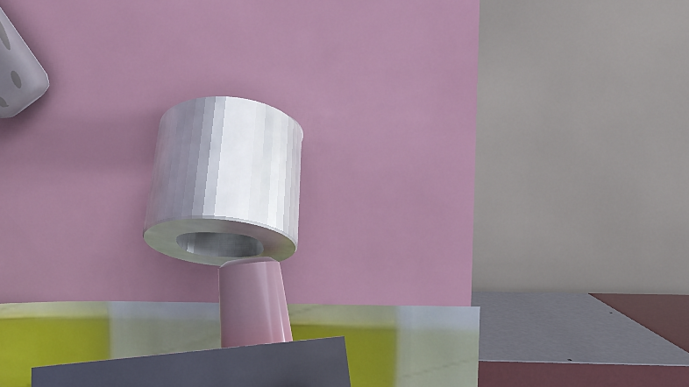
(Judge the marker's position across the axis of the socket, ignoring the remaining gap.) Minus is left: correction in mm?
-7.6 mm

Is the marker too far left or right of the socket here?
right

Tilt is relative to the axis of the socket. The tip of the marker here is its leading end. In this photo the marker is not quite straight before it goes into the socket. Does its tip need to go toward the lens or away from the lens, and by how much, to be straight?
Away from the lens, 9°

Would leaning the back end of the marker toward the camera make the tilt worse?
No

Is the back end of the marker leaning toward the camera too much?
No

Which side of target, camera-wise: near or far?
Far.

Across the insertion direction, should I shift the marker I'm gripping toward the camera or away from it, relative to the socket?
I should shift it toward the camera.

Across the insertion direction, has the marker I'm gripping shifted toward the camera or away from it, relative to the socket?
It has shifted away from the camera.

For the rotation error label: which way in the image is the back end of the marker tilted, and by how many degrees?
Right, 10°

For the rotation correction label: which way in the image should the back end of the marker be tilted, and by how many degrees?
Left, 10°

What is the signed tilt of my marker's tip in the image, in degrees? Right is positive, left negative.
-10°
